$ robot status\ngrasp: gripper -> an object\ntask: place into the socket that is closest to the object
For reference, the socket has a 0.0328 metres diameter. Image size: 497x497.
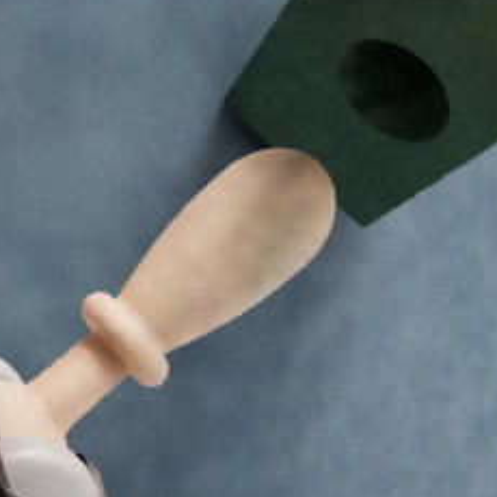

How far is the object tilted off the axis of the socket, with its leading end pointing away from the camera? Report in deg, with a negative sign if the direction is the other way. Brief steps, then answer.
If it were straight, the object would be seen about 59° from end-on
It's seen about 68° from end-on
Its tail end leans 68 - 59 = 9° away from the camera, so its leading end points toward the camera
So: -9
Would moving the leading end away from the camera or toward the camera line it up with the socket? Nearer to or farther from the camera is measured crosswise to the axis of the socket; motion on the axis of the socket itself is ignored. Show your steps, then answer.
Leading end at [319, 169], socket at [392, 93]
Gap along the axis ≈ 28.1 mm
Pushed straight in, it lands at [380, 97]
Its miss has a component of 11.1 px away from the camera
Scale that way ≈ 2.47 px/mm
Offset = 11.1 / 2.47 = 4.5 mm
So: Toward
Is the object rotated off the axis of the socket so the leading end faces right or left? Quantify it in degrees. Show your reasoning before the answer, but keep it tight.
Leading end at [319, 169]
50 mm back along its center line: [174, 296]
If it were straight, that would be at [200, 311]
The difference has a component of 31.1 px left
At about 4.12 px/mm, that's 31.1 / 4.12 = 7.5 mm
Its tail end leans asin(7.5 / 50) = 9° that way, so its leading end points right
So: Right, 9°
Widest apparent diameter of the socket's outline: 127 px
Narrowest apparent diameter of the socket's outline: 83 px
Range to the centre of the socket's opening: 23.2 cm
